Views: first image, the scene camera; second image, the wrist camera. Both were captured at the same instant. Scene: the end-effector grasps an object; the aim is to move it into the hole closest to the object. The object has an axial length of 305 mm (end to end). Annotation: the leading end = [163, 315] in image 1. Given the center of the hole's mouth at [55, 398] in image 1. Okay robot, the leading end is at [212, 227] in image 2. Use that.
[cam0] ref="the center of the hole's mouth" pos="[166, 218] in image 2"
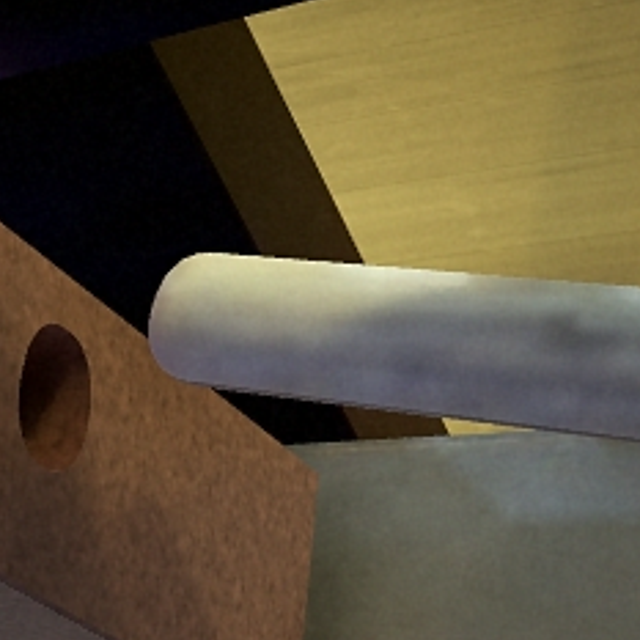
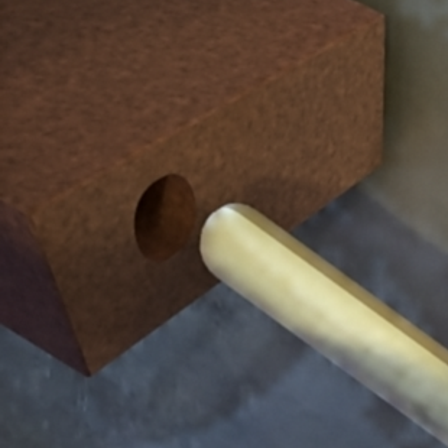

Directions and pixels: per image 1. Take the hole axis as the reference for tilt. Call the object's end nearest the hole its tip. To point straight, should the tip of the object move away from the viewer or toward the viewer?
toward
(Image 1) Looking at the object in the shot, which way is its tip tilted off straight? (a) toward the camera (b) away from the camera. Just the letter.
b
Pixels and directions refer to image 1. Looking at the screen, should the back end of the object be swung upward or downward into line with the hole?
upward
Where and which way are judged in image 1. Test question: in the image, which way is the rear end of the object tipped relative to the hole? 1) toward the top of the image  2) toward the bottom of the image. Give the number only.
2
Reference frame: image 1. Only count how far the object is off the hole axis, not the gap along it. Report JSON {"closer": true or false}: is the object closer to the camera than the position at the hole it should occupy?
{"closer": false}
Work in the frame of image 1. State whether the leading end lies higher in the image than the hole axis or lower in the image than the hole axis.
higher
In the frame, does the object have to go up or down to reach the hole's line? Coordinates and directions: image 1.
It has to go down in the frame.
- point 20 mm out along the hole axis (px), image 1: [261, 378]
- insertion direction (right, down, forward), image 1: [-0.83, 0.09, 0.55]
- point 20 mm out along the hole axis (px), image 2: [280, 283]
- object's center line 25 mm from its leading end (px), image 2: [367, 337]
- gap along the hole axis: 11 mm
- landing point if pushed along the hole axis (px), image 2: [147, 190]
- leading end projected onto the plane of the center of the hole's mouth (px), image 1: [53, 327]
